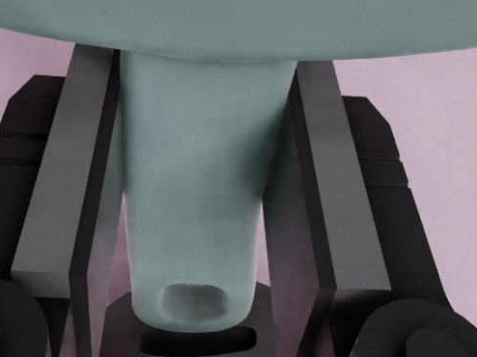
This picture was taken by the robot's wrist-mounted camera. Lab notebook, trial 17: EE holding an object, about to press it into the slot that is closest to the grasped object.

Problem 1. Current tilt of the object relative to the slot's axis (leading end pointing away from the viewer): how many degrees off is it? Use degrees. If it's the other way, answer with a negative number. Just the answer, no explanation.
32

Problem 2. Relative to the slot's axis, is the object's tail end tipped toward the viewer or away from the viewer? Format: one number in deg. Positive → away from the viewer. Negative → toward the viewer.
-32

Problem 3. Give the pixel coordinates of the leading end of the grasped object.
(193, 314)

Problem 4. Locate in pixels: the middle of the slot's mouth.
(197, 340)

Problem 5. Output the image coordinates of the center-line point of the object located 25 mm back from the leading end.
(193, 256)

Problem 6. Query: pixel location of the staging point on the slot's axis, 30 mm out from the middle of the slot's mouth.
(190, 206)

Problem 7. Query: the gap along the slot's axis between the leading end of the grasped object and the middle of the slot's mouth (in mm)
6

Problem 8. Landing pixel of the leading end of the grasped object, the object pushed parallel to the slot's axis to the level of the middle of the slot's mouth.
(195, 342)
